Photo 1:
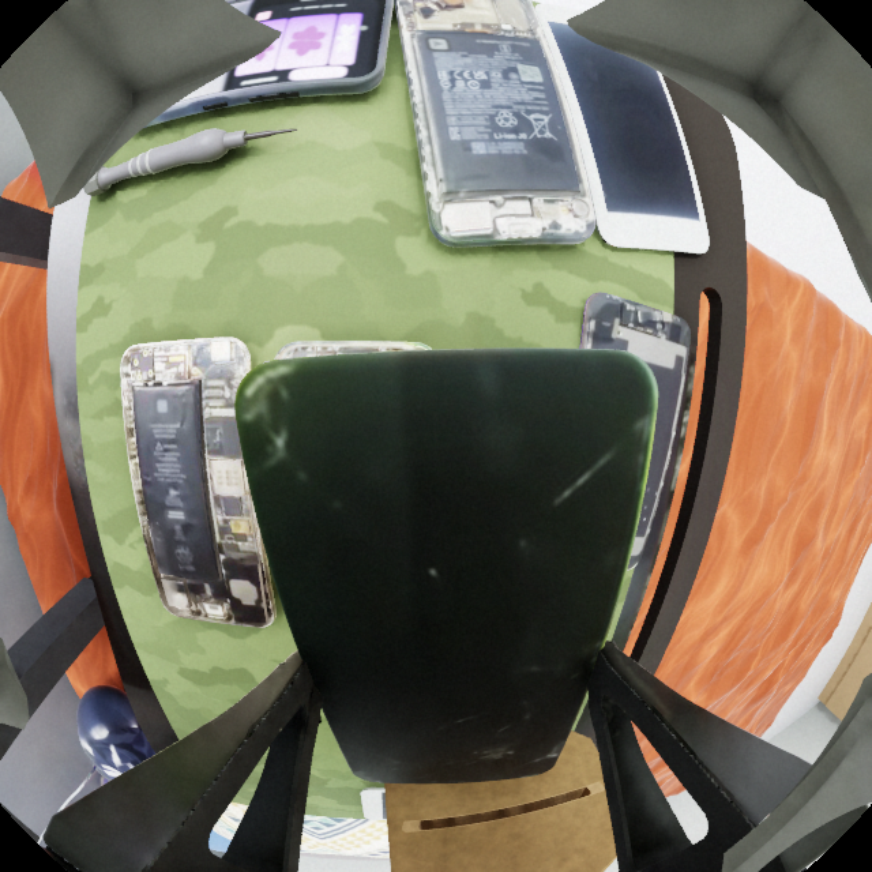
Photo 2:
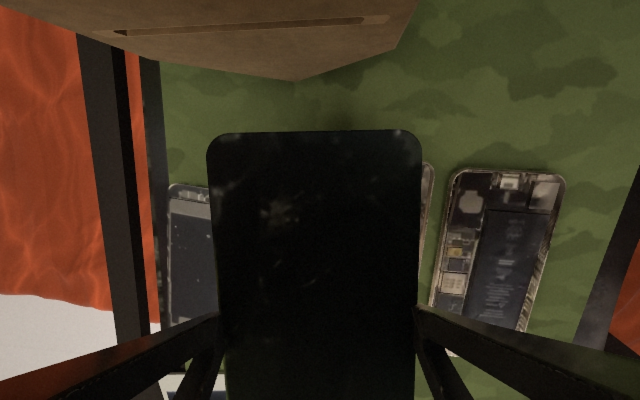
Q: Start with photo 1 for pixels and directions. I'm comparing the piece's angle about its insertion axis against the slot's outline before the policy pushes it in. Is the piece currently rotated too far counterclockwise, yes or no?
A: No.

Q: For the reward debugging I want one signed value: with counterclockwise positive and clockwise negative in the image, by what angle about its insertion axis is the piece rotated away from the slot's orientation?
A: -7°

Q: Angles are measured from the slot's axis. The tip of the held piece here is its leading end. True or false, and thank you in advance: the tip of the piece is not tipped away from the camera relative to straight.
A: False

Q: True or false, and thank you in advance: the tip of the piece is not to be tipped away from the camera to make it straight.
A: True

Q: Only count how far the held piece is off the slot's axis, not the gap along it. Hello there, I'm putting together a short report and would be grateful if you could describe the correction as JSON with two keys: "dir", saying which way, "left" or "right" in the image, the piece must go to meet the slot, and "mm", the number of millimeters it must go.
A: {"dir": "right", "mm": 24}

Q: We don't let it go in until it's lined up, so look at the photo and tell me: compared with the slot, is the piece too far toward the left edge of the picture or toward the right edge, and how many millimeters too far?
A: Toward the left edge, 24 mm

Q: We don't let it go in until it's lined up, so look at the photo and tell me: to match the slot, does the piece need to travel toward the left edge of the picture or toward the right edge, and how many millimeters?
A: Toward the right edge, 24 mm
